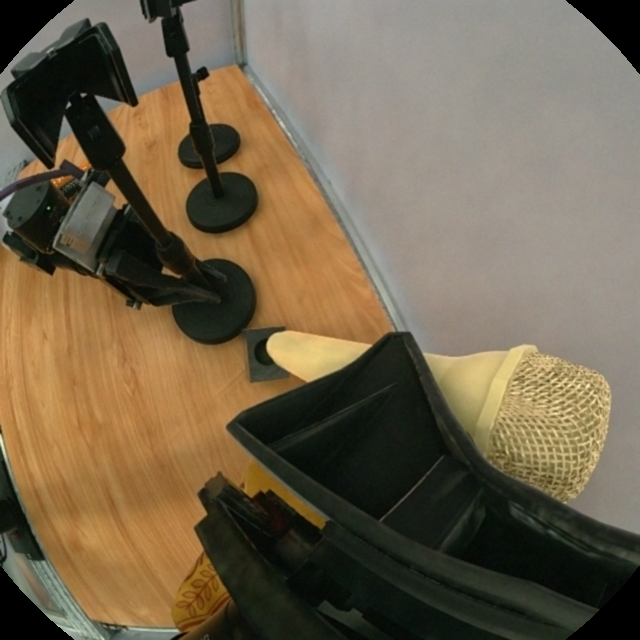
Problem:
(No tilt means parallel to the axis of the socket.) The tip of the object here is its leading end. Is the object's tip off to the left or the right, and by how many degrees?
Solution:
The left, 4°
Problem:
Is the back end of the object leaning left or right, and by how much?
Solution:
Right, 4°
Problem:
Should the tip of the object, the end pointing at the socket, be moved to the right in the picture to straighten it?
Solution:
Yes
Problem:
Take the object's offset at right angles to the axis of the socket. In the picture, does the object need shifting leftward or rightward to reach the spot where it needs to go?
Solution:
It needs shifting leftward.
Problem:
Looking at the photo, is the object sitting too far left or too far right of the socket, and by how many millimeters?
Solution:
Too far right, 3 mm
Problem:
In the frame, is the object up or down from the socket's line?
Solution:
It's up from the line in the frame.
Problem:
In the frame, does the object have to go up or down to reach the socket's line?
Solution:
It has to go down in the frame.
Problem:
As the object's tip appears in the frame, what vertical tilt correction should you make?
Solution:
Tip tilted down
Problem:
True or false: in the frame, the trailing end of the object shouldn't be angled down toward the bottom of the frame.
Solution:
True
